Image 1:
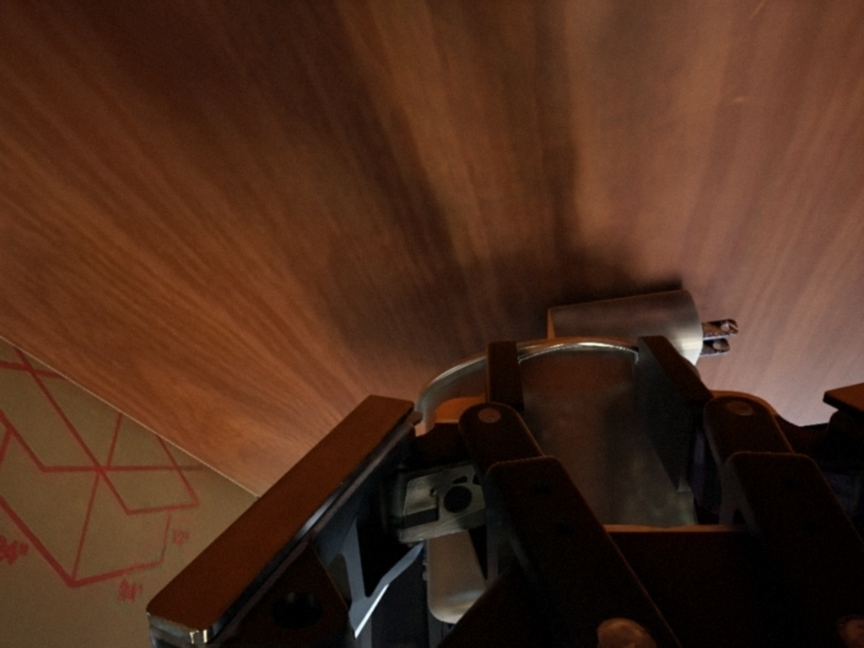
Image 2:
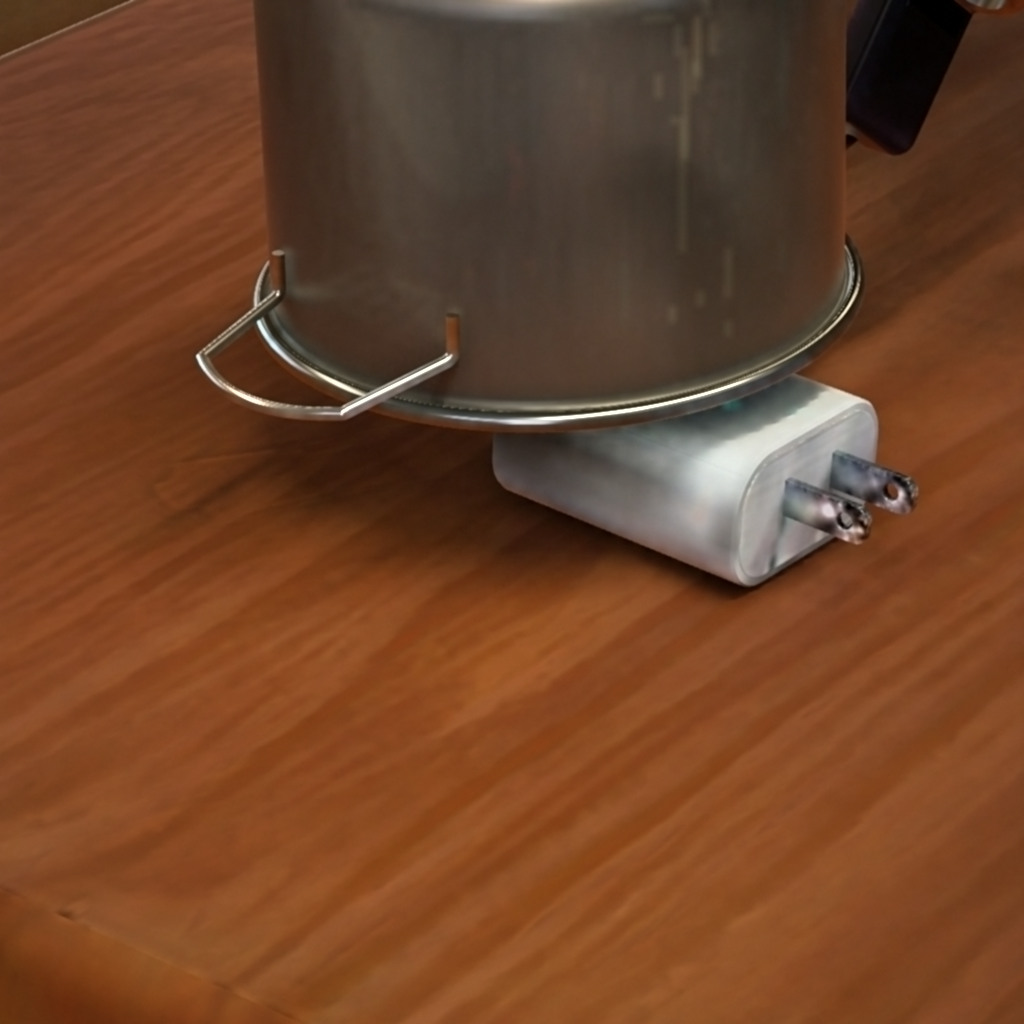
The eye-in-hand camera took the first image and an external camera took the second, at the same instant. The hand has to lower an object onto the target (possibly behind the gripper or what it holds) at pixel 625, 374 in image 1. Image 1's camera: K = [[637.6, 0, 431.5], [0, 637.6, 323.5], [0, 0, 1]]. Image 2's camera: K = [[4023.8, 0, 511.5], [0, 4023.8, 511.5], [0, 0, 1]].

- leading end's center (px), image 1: (553, 399)
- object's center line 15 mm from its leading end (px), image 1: (558, 441)
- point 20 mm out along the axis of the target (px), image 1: (639, 428)
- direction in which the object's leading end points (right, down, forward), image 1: [-0.02, -0.88, 0.48]
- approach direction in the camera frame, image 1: [-0.06, -0.84, 0.53]
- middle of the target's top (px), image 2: (689, 378)
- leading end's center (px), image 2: (558, 294)
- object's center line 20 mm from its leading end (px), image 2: (554, 178)
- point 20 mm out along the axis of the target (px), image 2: (697, 261)
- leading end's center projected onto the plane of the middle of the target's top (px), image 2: (556, 328)
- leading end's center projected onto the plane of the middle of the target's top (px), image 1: (550, 384)

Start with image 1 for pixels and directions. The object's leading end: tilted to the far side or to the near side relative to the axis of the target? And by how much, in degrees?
3 degrees to the near side

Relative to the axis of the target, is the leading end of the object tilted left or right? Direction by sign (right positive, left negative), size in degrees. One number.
4

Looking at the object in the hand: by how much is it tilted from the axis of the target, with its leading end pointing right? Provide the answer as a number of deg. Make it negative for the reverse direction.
4

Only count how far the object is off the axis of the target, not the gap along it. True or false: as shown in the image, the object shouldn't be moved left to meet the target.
True

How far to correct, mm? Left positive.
-26.0 mm
